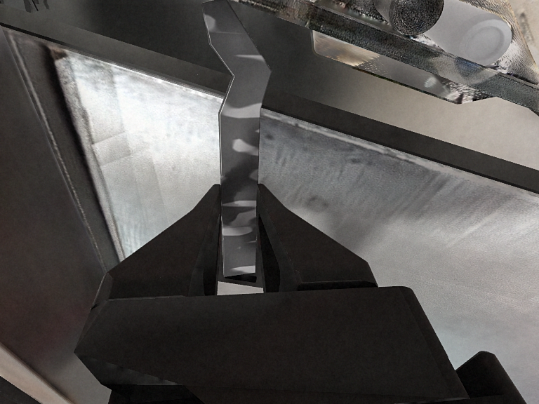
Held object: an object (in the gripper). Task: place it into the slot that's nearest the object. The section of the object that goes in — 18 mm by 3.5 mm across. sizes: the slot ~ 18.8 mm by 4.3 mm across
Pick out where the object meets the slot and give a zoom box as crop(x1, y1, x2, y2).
crop(150, 170, 310, 330)
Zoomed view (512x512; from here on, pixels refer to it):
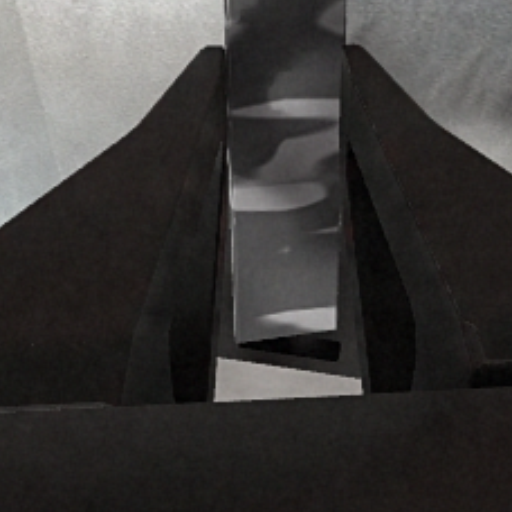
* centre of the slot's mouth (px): (287, 344)
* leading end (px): (286, 331)
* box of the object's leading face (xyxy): [234, 317, 337, 345]
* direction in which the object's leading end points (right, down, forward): [-0.05, 0.85, 0.53]
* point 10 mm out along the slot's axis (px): (288, 311)
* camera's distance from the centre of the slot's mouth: 17.0 cm
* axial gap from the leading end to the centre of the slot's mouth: 1.5 mm
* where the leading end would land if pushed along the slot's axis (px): (285, 335)
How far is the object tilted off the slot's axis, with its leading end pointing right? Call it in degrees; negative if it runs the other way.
1
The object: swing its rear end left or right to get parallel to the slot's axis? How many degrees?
1° right
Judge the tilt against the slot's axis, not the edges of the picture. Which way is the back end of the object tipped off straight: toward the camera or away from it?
The back end is tipped away from the camera.
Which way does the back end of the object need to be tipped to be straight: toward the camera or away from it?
The back end needs to be tipped toward the camera.
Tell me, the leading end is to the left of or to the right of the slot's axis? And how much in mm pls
0.4 mm left
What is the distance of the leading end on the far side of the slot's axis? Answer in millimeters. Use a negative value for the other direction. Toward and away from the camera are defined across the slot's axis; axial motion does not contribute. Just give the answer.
1.7
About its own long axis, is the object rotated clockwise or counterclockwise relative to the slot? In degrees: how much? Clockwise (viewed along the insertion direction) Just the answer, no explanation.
19° counterclockwise
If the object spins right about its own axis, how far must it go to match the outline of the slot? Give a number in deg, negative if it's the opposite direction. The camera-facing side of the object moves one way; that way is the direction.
-19
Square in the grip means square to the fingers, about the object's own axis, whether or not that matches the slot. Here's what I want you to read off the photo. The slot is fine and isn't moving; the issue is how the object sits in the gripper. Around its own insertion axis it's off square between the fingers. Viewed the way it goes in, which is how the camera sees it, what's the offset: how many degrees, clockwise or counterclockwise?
7 degrees counterclockwise
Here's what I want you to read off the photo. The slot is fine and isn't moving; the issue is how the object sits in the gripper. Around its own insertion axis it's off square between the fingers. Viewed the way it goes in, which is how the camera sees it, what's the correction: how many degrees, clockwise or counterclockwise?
7 degrees clockwise
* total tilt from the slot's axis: 11°
